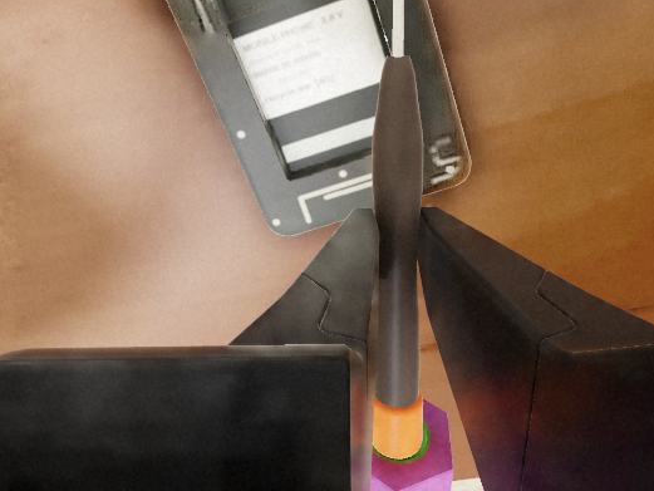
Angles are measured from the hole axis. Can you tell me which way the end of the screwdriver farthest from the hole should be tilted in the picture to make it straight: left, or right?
Right
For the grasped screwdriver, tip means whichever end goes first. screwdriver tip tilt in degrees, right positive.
5
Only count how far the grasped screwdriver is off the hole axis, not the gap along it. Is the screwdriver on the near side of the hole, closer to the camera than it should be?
Yes
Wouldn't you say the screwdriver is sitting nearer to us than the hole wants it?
Yes
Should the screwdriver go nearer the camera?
No
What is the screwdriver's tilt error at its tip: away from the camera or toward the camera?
The tip is off by 7° toward the camera.
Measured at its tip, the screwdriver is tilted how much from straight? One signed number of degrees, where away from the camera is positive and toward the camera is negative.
-7°
